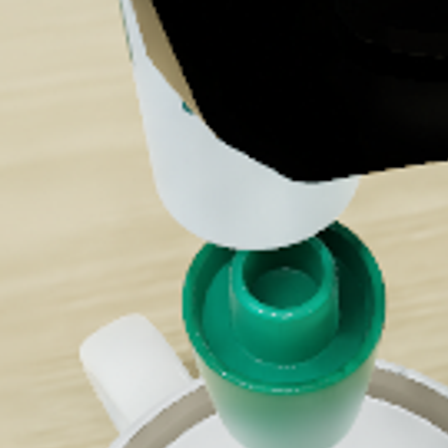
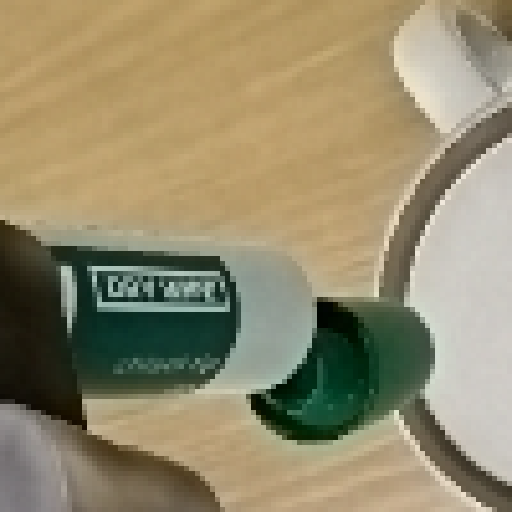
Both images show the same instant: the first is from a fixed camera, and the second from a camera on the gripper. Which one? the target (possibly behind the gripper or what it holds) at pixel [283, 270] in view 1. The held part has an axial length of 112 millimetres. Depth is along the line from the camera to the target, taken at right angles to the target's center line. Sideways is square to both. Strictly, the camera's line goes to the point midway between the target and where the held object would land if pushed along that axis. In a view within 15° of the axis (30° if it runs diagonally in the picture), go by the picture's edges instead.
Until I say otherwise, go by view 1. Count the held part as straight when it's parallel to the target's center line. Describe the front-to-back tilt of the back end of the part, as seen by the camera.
Leaning away from the camera
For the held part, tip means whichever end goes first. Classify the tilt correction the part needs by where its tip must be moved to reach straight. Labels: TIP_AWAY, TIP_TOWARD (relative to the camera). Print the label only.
TIP_AWAY
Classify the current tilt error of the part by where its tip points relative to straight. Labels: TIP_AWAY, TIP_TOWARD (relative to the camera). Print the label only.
TIP_TOWARD
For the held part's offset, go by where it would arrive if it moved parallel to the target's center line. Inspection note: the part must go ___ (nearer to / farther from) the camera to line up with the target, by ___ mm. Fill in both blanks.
Nearer to, 7.9 mm
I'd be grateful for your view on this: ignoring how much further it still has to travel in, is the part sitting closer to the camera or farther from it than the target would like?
farther
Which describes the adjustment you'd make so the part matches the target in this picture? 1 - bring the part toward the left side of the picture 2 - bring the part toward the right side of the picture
2
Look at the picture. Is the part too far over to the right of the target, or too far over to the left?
left
